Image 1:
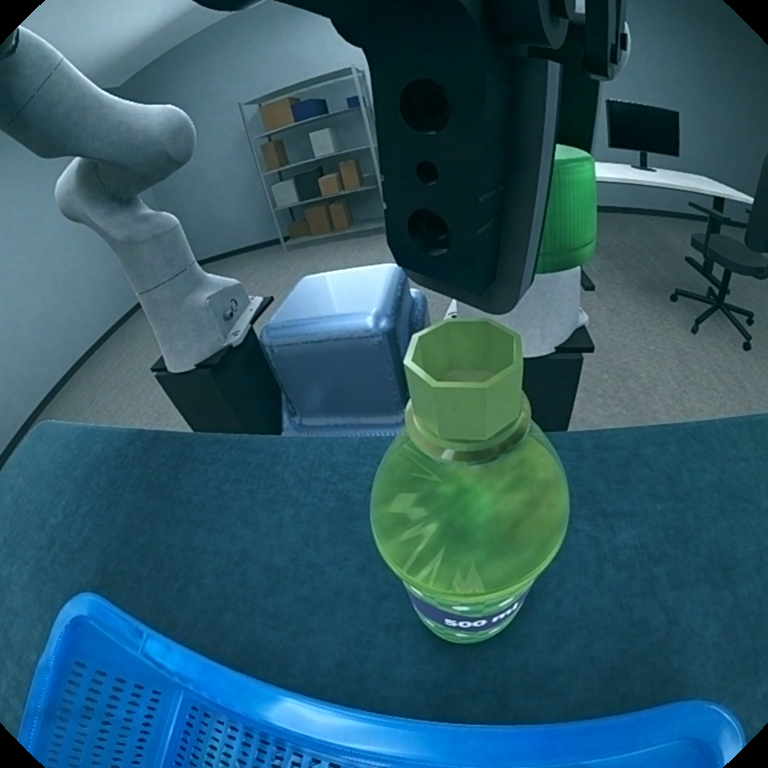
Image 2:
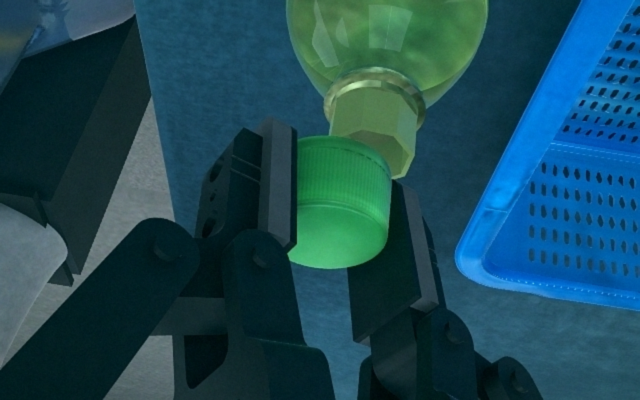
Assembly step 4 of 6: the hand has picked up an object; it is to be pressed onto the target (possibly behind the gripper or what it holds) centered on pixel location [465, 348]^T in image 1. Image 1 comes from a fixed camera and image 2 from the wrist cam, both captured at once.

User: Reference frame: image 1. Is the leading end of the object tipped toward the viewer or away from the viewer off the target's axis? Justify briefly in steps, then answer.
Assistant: If it were straight, the object would be seen about 71° from end-on
It's seen about 68° from end-on
Its tail end leans 71 - 68 = 3° toward the viewer, so its leading end points away from the viewer
Answer: Away
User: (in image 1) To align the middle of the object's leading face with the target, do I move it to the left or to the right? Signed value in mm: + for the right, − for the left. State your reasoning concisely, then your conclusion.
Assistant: Leading end at (518, 240), target at (465, 348)
Gap along the axis ≈ 18.7 mm
Pushed straight on, it lands at (518, 319)
Its miss has a component of 53.6 px to the right
Scale that way ≈ 4.65 px/mm
Offset = 53.6 / 4.65 = 11.5 mm
Answer: -11.5
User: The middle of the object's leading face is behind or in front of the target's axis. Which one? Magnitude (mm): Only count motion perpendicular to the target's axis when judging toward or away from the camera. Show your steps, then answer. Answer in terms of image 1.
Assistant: Image 1: leading end at (518, 240), target at (465, 348)
Image 2: leading end at (328, 176), target at (369, 156)
Let g be the gap along the axis, d the offset away from image 1's camera, and s the offset to the right in image 1
s ≈ 11.5 mm
In image 1 it looks 21.0 mm out along the axis: 0.81 g + 0.58 d - 0.06 s = 21.0
In image 2 it looks -9.5 mm across the axis (right is positive): -0.99 d + 0.15 s = -9.5
Solving: g = 18.7 mm, d = 11.3 mm
Answer: Behind, 11.3 mm
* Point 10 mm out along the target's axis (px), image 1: (462, 305)
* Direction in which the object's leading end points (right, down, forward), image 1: [0.20, 0.70, 0.68]
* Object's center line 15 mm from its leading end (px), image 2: (324, 227)
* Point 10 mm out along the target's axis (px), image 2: (366, 185)
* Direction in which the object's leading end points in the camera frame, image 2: [0.07, -0.81, 0.58]
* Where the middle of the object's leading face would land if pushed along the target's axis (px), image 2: (337, 120)
